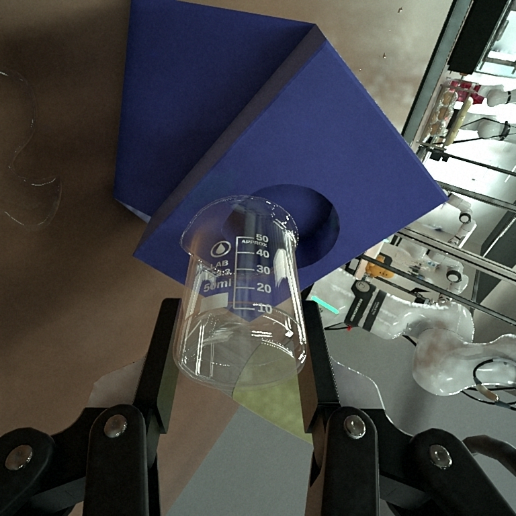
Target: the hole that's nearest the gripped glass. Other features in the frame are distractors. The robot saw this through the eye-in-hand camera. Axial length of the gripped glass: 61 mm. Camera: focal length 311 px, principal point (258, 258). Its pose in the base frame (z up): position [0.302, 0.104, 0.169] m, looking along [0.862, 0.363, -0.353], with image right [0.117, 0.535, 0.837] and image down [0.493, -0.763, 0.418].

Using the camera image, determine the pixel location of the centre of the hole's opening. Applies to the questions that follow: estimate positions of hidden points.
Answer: (279, 231)
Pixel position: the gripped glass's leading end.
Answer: (239, 239)
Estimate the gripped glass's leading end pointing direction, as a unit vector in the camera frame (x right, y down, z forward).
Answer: [-0.02, -0.71, 0.70]
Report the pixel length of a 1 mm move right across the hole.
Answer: 2.2
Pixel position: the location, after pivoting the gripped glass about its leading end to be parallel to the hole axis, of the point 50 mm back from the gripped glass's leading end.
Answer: (226, 335)
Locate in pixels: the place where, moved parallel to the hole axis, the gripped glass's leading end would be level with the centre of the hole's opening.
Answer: (240, 233)
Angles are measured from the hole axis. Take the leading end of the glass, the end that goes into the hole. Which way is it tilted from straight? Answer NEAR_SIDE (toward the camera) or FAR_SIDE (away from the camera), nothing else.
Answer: NEAR_SIDE
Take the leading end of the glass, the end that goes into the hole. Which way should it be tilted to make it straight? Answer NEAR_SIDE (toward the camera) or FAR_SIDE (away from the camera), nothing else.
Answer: FAR_SIDE
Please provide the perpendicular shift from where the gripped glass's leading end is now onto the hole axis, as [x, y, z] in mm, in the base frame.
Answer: [0.2, 9.7, 15.4]
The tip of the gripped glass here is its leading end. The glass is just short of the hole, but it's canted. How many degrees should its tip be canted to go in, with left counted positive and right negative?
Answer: -3°
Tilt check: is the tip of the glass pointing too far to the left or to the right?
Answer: left
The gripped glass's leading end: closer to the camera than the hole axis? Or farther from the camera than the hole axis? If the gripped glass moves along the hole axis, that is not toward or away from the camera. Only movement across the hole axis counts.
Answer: farther
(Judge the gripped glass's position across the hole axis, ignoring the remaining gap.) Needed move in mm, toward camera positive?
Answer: 2.5 mm
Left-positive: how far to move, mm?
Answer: -18.0 mm
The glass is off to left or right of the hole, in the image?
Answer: Left
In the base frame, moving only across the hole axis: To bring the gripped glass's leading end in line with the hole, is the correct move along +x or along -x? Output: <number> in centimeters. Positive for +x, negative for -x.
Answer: 0.02
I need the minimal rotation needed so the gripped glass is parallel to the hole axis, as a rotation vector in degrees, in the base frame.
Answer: [3, -2, -2]
